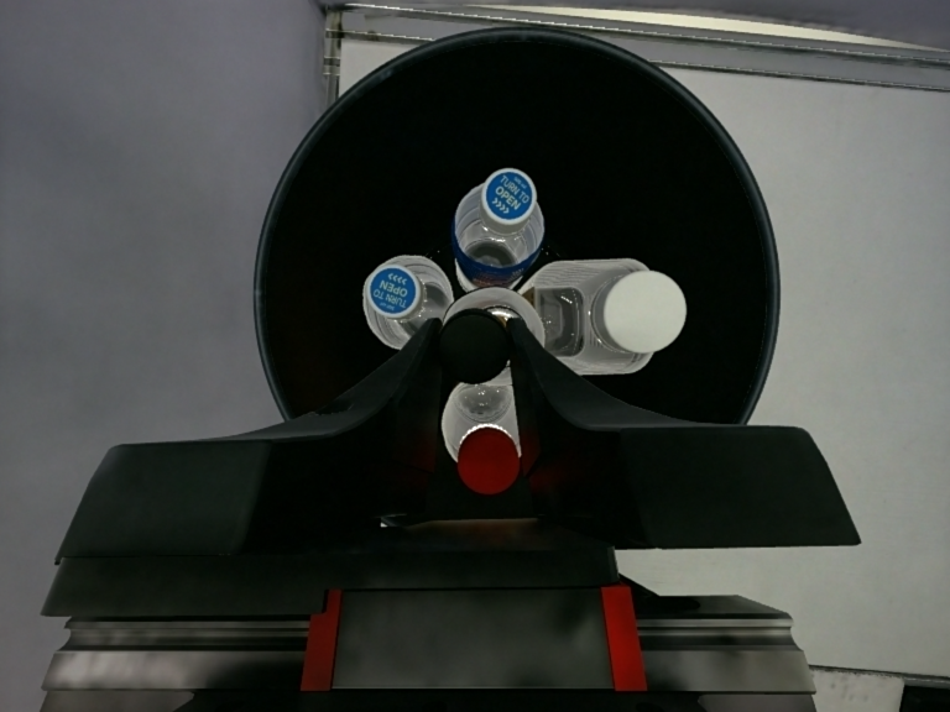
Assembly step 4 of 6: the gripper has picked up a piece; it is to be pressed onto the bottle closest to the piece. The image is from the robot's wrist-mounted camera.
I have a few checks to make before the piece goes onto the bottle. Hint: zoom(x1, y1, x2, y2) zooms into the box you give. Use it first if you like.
zoom(390, 280, 550, 440)
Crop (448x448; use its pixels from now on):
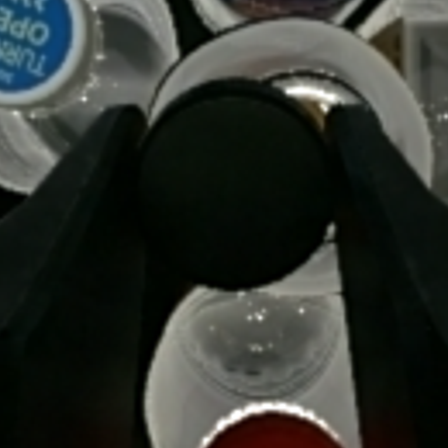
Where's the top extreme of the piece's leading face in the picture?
(234, 76)
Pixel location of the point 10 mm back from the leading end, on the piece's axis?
(233, 192)
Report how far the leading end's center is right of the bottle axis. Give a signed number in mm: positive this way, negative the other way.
-11.1
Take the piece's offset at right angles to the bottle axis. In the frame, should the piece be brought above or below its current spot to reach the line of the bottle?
Above
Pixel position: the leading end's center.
(235, 176)
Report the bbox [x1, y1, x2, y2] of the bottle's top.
[227, 83, 381, 238]
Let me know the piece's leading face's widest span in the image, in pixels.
197
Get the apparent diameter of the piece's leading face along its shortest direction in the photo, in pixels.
193
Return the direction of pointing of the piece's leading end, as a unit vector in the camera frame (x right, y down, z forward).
[0.02, -0.26, 0.96]
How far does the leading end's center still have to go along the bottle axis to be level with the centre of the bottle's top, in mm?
Can't tell exactly when looking along the axis: about 6 to 22 mm. A side view would settle it.
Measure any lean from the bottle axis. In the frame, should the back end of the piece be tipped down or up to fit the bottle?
up
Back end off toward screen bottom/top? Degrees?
Toward screen bottom, 11.1°
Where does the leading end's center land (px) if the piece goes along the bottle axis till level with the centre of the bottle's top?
(235, 174)
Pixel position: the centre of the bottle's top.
(304, 161)
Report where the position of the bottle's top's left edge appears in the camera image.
(227, 161)
